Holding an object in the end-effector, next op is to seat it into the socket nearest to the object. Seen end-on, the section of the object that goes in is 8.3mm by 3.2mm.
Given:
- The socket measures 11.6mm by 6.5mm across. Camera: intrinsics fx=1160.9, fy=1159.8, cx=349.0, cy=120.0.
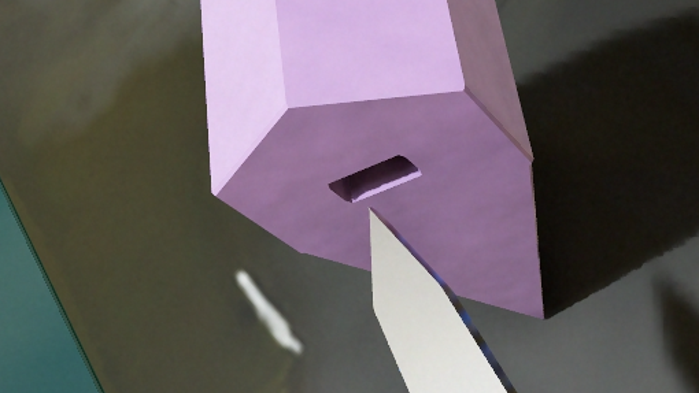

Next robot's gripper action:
Swing the object's back end 12 deg left and 5 deg away from the camera, pivoting on its leading end. Twist it 3 deg clockwise, as seen from its back end. Shift the object 2.4 mm away from the camera. Then slide it straight in.
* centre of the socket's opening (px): (374, 179)
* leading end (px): (374, 209)
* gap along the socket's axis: 5.9 mm
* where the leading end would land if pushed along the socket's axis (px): (368, 170)
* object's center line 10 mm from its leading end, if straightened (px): (384, 279)
